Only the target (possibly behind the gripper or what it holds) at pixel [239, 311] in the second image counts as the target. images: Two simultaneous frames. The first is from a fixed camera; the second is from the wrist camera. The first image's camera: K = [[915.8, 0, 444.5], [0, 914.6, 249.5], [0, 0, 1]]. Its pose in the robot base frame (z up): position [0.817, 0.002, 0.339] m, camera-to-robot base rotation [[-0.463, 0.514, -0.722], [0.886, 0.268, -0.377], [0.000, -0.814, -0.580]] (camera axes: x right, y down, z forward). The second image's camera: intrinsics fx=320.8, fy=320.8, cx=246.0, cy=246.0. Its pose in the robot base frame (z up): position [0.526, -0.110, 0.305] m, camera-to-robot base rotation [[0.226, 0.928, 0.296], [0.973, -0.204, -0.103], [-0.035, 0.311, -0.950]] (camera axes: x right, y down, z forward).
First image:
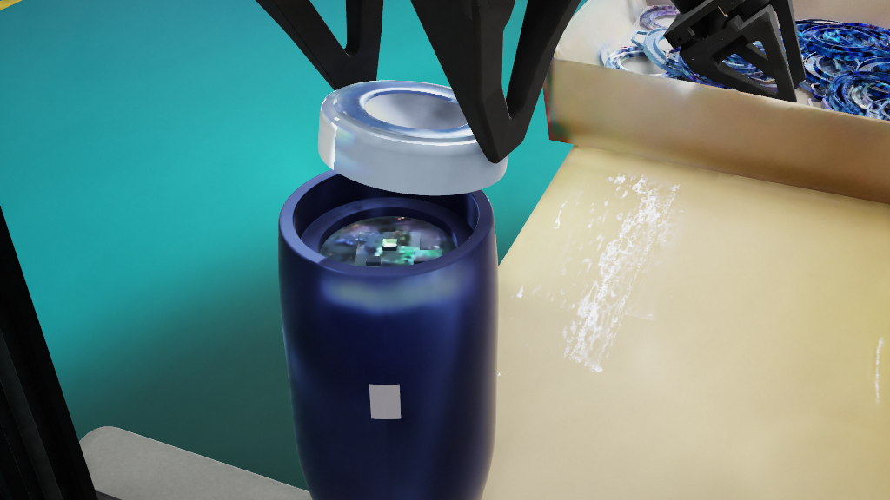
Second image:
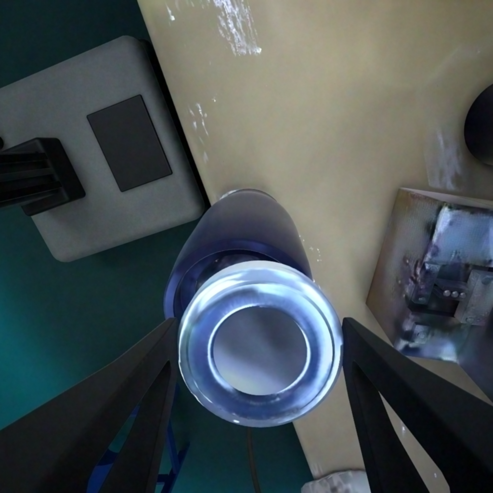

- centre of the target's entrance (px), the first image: (386,212)
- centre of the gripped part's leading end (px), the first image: (412,154)
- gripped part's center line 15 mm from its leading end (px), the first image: (417,109)
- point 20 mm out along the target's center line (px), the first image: (384,160)
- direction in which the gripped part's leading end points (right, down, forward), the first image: [-0.12, 0.87, 0.47]
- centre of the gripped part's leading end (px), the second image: (259,335)
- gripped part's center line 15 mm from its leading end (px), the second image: (259,353)
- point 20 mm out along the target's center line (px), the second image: (236,336)
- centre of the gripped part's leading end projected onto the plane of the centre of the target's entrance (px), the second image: (259,305)
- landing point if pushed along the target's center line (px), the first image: (414,217)
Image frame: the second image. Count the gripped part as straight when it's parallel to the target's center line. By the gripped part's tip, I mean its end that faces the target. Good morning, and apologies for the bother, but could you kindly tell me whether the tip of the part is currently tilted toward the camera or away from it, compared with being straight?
Away
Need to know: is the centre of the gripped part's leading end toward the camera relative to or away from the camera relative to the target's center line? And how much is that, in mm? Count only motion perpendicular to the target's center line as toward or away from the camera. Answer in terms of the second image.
toward, 4.0 mm
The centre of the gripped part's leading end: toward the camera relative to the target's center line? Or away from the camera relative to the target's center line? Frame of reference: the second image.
toward
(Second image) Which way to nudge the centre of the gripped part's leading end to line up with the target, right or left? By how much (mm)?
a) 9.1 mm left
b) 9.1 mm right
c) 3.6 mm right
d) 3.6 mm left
a
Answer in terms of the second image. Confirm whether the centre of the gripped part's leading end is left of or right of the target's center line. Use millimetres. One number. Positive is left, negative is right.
-9.1
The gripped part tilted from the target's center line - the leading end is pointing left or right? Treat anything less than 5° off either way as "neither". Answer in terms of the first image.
left
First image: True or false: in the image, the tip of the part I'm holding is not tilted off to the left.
False
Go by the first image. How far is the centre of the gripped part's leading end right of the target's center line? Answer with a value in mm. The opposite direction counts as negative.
9.2
